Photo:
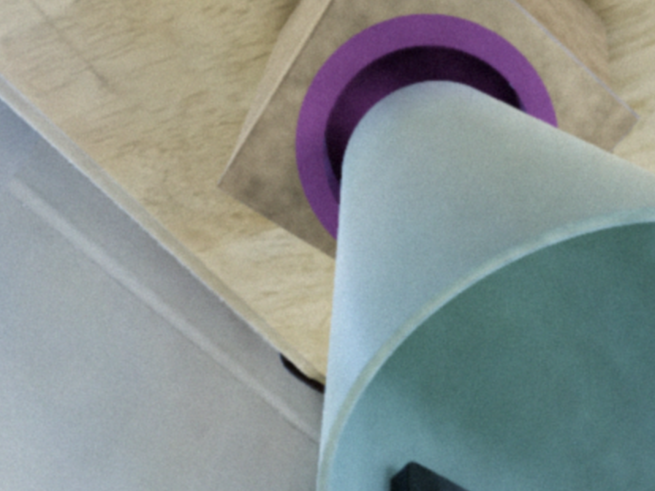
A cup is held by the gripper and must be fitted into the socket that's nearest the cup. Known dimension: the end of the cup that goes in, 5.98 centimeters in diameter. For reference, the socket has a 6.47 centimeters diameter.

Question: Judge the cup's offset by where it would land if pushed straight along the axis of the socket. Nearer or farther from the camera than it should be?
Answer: farther
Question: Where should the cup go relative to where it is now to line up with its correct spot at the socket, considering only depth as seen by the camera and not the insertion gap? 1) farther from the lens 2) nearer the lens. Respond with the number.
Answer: 2
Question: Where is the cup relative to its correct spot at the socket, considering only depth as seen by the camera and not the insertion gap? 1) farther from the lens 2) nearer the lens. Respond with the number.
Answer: 1
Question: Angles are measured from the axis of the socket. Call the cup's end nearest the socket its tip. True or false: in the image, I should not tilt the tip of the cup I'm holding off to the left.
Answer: True
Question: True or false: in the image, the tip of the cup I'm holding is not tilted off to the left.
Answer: False
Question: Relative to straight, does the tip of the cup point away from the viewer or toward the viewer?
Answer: toward
